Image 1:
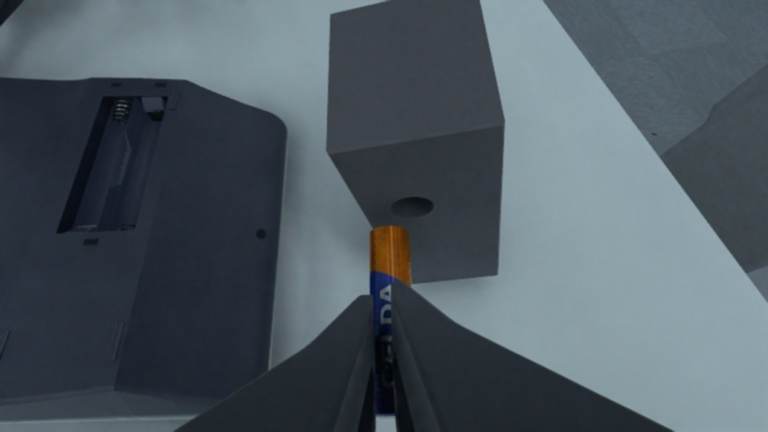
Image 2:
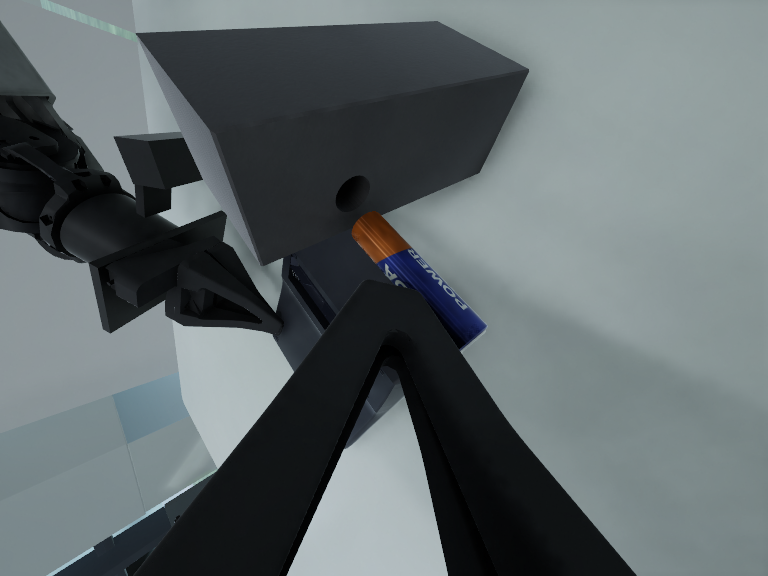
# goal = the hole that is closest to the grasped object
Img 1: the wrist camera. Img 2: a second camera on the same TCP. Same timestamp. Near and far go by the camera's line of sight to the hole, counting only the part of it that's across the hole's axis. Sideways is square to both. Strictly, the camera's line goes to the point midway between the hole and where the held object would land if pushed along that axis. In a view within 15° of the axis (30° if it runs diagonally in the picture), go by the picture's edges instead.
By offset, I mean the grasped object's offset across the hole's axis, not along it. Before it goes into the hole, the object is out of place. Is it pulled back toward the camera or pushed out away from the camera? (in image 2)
Pushed out
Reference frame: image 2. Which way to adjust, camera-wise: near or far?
Near.
